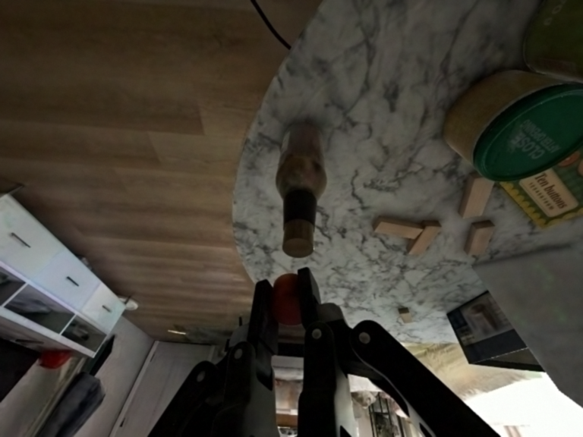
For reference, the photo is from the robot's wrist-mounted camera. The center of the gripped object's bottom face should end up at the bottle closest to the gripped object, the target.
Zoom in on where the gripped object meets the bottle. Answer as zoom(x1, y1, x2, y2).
zoom(210, 200, 360, 350)
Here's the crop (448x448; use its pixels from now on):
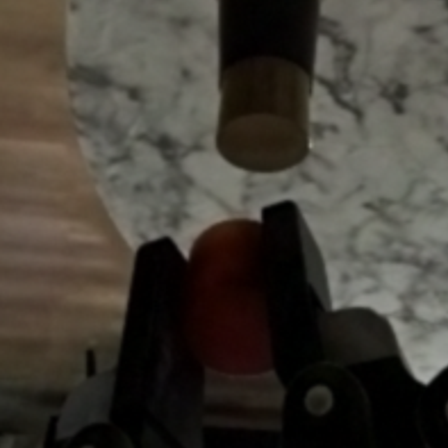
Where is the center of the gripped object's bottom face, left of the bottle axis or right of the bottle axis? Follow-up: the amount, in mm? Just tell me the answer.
left, 2.9 mm
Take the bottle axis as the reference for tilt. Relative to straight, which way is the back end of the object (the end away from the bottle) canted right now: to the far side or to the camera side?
Camera side
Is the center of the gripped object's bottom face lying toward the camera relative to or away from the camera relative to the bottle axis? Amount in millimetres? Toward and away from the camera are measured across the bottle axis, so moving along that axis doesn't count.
away, 20.7 mm
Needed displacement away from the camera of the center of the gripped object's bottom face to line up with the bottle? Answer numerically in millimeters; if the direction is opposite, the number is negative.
-20.7
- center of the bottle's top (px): (262, 145)
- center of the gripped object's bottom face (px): (243, 265)
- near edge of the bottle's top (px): (264, 113)
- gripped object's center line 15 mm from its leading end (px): (238, 315)
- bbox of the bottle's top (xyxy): [215, 113, 310, 173]
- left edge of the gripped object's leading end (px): (187, 260)
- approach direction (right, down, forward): [0.06, -0.69, 0.72]
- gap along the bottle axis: 17.8 mm
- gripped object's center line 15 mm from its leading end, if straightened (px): (238, 332)
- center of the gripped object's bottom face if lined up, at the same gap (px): (259, 215)
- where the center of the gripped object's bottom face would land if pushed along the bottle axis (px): (247, 197)
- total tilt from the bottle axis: 22°
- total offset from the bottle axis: 20.9 mm
